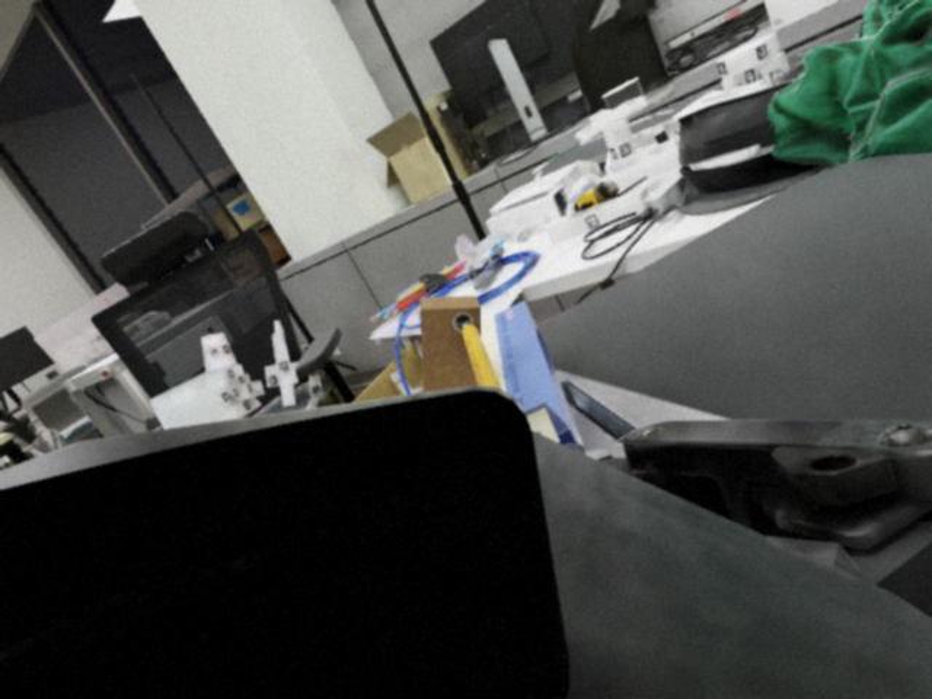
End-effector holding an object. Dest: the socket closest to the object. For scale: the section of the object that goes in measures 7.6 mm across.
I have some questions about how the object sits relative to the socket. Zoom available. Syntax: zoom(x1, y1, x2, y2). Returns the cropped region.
zoom(400, 280, 550, 430)
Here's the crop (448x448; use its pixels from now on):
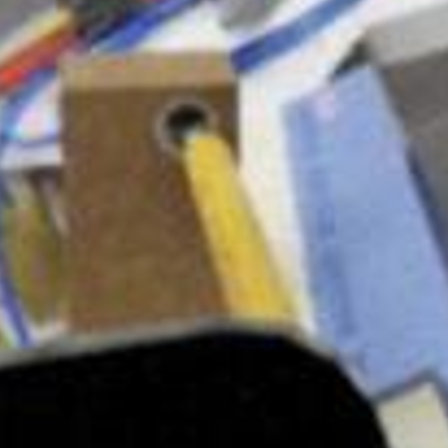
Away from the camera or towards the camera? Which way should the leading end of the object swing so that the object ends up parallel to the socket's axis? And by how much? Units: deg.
towards, 1 degree
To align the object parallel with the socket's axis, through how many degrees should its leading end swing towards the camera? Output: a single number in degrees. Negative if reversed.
1
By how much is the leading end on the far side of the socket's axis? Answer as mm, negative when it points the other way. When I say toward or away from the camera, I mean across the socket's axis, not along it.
2
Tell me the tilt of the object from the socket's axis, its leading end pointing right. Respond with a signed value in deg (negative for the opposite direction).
-1
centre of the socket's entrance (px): (187, 128)
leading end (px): (201, 139)
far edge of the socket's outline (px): (193, 150)
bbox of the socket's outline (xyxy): [162, 104, 211, 151]
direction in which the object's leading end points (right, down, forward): [-0.08, -0.27, 0.96]
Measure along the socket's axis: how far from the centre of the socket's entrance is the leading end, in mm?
Can't tell exactly at this size: probably 0 to 16 mm. A closer look would help.
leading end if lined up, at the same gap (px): (188, 132)
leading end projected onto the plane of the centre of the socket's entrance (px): (199, 134)
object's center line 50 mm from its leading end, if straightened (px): (227, 230)
